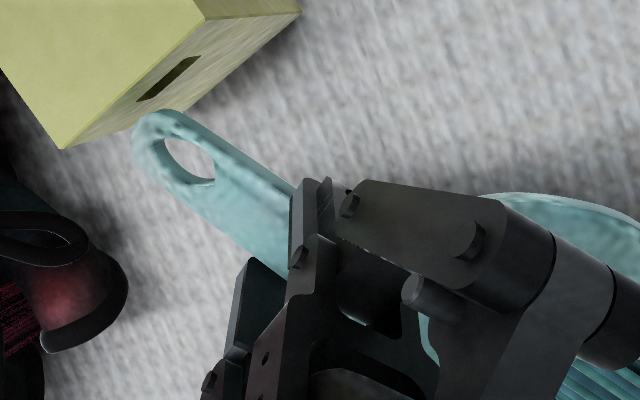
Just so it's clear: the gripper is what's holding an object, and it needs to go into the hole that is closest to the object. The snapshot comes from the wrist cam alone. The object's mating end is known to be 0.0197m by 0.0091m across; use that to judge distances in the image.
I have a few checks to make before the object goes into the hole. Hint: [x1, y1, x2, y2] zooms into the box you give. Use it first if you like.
[0, 0, 380, 380]
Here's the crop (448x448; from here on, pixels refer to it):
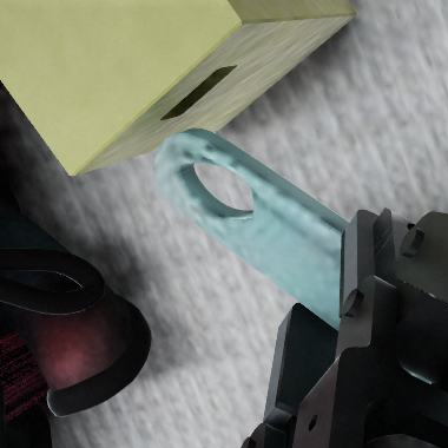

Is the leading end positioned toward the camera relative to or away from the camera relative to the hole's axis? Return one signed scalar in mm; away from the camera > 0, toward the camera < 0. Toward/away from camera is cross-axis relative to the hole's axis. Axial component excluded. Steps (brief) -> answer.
Leading end at (164, 146), hole at (198, 93)
Gap along the axis ≈ 4.8 mm
Pushed straight in, it lands at (152, 129)
Its miss has a component of 4.7 px away from the camera
Scale that way ≈ 0.96 px/mm
Offset = 4.7 / 0.96 = 4.9 mm
So: +4.9

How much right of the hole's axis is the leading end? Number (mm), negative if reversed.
-13.5

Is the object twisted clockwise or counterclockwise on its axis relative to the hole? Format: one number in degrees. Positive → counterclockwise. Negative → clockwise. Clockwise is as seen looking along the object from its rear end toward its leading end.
-2

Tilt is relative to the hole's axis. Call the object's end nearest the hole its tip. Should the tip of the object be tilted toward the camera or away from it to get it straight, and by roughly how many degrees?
Toward the camera, 6°

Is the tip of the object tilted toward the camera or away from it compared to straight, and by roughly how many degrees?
Away from the camera, 6°

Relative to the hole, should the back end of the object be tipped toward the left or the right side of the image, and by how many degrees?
Toward the left side, 19 degrees

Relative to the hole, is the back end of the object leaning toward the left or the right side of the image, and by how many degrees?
Toward the right side, 19 degrees

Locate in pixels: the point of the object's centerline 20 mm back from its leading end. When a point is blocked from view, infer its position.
(233, 195)

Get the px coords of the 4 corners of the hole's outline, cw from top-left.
(157, 121), (218, 68), (239, 64), (180, 115)

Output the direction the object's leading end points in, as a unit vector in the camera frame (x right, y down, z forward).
[-0.81, -0.58, 0.02]

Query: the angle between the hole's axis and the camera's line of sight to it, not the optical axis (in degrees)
77
